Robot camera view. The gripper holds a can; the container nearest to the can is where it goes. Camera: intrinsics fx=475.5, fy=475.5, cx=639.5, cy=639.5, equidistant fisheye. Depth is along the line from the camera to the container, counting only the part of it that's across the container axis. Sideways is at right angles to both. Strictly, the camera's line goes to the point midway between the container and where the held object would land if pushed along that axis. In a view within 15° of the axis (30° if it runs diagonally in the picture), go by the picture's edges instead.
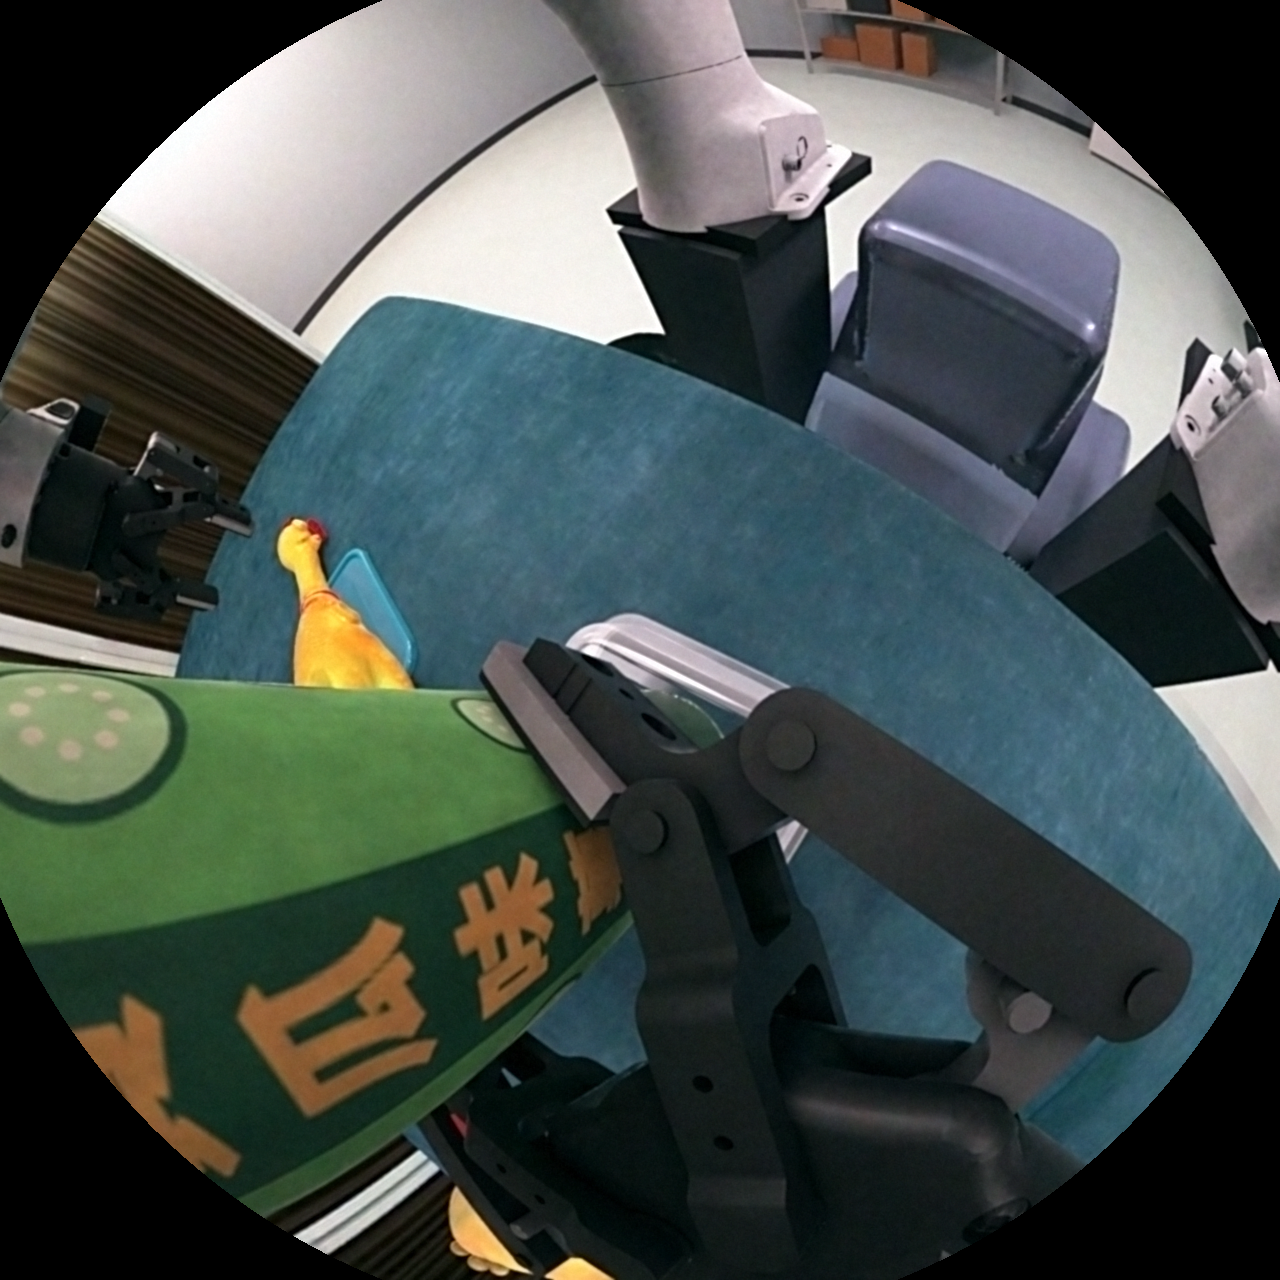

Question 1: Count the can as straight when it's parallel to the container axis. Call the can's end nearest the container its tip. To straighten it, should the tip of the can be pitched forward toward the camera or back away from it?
The tip should be pitched back away from the camera.

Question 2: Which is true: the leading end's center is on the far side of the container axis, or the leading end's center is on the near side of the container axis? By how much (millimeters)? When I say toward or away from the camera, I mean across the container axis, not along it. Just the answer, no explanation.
near side, 3.6 mm

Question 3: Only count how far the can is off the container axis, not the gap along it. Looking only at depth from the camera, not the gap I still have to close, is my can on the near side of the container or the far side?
It's on the near side.

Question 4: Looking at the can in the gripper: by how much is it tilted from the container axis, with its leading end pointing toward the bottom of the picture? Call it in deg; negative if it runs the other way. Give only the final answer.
-2

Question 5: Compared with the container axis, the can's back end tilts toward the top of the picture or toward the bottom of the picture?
down

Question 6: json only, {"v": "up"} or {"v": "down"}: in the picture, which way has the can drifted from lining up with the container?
{"v": "down"}

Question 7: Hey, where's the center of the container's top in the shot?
(644, 772)

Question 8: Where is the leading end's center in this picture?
(650, 774)

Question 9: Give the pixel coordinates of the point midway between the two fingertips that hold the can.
(447, 799)

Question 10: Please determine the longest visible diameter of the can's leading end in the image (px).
167 px

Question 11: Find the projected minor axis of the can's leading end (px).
156 px

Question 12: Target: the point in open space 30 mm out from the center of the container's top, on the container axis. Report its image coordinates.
(616, 781)

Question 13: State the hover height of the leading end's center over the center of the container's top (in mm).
5.5 mm

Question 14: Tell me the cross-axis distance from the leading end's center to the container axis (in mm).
3.9 mm

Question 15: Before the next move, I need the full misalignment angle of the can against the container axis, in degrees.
4°
